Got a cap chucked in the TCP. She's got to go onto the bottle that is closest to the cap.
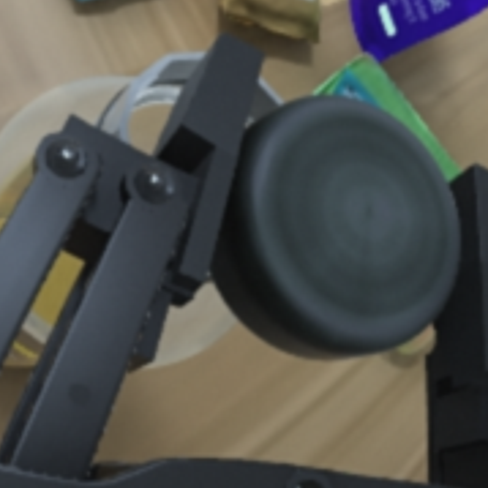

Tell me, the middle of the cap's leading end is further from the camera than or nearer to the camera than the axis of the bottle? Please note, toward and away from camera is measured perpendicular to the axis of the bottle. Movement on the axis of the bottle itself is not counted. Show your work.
Leading end at (319, 233), bottle at (218, 142)
Gap along the axis ≈ 8.7 mm
Pushed straight on, it lands at (290, 245)
Its miss has a component of 7.8 px further from the camera
Scale that way ≈ 4.83 px/mm
Offset = 7.8 / 4.83 = 1.6 mm
Final answer: Further
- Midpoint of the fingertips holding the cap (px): (349, 148)
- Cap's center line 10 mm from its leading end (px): (357, 218)
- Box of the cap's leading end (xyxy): [197, 115, 418, 361]
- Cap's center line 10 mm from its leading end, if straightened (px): (358, 216)
